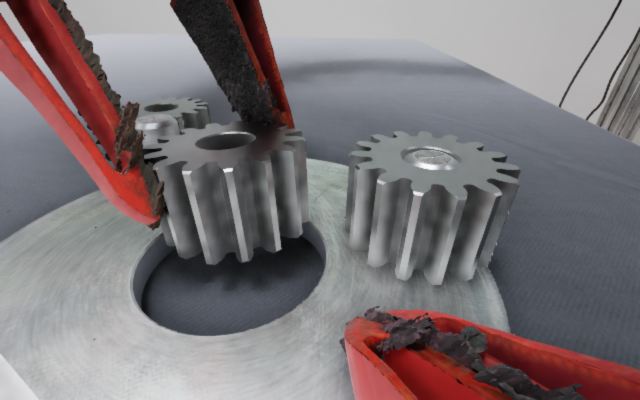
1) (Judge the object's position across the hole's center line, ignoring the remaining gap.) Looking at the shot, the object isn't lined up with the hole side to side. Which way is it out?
Right
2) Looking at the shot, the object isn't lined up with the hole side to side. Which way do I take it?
Left
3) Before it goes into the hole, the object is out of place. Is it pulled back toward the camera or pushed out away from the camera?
Pushed out
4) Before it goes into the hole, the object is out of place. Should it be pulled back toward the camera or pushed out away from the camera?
Pulled back
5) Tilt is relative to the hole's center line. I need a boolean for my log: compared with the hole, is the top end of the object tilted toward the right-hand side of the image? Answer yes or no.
no
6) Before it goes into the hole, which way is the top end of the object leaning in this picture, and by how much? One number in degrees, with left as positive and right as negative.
2°
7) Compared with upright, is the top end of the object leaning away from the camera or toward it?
away
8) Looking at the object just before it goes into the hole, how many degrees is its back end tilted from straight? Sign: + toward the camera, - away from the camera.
-3°
